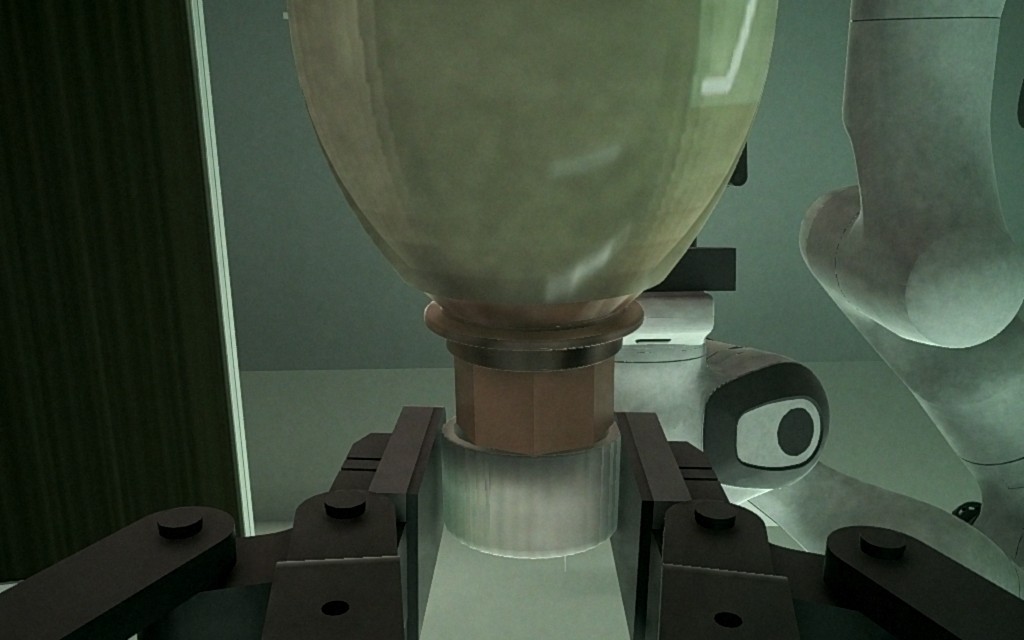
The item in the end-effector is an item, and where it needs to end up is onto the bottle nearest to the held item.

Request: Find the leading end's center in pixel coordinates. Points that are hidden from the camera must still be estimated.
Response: [531, 427]
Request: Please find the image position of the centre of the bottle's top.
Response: [535, 423]
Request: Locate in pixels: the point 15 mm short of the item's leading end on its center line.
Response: [531, 517]
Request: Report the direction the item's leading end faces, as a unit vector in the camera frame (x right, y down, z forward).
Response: [0.00, -0.99, -0.17]
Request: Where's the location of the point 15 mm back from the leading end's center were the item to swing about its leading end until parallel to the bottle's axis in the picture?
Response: [531, 513]
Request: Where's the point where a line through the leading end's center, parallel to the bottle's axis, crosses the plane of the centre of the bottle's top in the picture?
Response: [531, 406]
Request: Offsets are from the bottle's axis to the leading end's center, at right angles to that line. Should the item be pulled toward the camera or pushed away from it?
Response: pulled
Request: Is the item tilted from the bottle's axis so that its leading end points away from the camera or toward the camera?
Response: Away
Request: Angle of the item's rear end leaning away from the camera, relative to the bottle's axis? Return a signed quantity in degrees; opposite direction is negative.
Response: -6.1
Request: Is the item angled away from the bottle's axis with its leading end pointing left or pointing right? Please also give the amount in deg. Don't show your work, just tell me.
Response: Right, 0.6°
